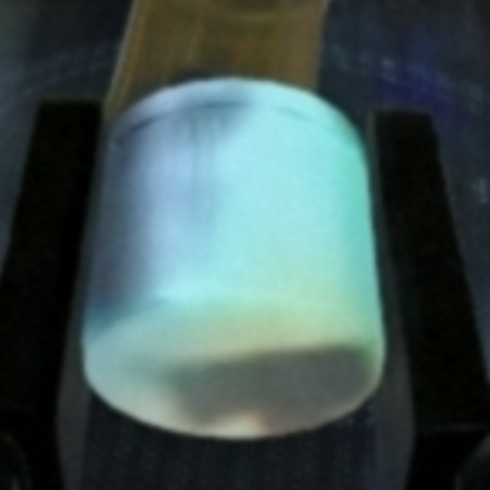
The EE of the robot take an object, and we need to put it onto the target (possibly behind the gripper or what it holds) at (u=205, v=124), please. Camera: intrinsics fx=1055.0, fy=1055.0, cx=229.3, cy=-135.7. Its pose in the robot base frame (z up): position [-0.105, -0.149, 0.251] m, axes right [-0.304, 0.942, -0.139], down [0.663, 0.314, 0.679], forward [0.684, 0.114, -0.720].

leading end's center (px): (234, 162)
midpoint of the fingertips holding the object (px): (233, 152)
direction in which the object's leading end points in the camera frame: [0.02, -0.64, 0.77]
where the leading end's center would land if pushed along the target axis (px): (240, 126)
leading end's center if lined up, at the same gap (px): (198, 161)

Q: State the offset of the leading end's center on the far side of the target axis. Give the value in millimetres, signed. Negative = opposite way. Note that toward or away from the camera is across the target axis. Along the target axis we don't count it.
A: -1.0

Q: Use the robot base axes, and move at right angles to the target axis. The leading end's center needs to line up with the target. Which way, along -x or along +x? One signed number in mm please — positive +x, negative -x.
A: 1.9

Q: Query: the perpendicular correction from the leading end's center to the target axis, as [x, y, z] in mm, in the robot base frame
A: [1.9, -3.8, 0.0]

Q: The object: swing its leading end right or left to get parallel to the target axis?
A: right

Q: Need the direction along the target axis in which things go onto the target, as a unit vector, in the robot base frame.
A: [0.00, 0.00, -1.00]

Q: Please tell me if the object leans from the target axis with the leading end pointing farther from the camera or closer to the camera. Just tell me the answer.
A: farther
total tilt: 8 degrees
